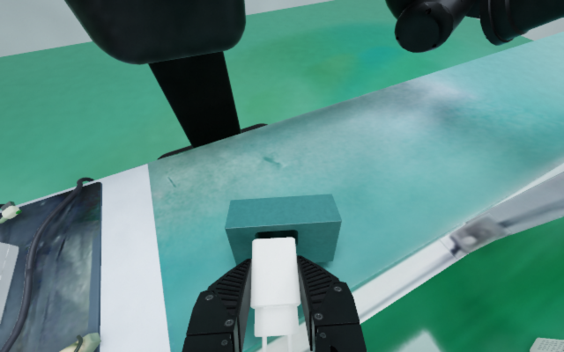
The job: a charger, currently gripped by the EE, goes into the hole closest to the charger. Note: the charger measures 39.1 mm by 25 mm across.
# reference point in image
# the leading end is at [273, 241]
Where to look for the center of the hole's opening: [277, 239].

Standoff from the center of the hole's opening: 4.3 mm
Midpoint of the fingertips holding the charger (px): [274, 271]
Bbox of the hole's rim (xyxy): [254, 229, 298, 249]
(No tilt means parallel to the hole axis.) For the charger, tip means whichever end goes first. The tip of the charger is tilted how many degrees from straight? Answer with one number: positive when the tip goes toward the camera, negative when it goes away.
+18°
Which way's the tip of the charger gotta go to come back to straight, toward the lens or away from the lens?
Away
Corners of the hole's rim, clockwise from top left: [254, 232], [298, 229], [297, 246], [257, 249]
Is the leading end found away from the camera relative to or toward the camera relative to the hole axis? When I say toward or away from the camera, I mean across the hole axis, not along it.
Toward
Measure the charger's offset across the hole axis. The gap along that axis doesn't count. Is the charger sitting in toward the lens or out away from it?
in
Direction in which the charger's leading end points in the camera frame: [-0.06, -0.81, 0.58]
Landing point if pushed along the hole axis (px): [273, 238]
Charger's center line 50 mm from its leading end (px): [275, 303]
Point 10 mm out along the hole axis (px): [277, 248]
